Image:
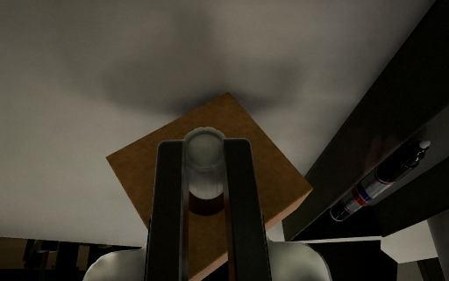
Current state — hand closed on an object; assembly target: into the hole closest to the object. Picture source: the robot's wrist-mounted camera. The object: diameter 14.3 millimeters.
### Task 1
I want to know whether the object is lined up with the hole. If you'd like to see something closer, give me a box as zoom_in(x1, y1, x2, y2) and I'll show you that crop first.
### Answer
zoom_in(130, 100, 260, 230)
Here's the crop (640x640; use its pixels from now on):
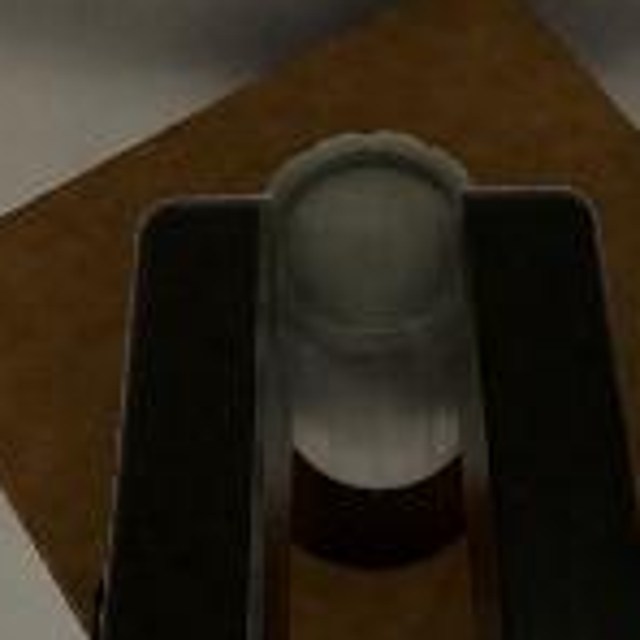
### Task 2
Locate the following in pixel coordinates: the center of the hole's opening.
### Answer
[374, 443]
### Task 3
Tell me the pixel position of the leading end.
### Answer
[380, 389]
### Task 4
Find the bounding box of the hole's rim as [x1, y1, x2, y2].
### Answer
[245, 326, 501, 569]
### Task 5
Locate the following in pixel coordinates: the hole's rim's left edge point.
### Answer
[245, 445]
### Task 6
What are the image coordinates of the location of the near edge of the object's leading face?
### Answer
[381, 490]
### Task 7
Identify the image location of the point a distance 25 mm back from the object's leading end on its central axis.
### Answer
[373, 259]
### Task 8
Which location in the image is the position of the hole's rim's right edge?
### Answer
[502, 441]
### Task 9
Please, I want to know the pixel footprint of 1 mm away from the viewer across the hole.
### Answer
12.5
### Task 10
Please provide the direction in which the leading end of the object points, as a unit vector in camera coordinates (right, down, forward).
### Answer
[-0.04, 0.40, 0.91]
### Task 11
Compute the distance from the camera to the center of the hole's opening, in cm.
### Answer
11.8 cm
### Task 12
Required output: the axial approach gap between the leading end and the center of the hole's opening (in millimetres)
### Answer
10.1 mm
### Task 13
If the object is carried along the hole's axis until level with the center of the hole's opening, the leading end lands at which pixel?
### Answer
[380, 441]
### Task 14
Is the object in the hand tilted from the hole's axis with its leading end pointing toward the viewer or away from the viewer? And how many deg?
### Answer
away, 6°
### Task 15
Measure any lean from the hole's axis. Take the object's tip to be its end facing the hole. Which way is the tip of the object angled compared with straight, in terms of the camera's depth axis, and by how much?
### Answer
Away from the camera, 6°
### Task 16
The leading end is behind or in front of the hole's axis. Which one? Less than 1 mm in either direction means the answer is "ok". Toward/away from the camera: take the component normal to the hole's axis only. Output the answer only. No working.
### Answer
ok
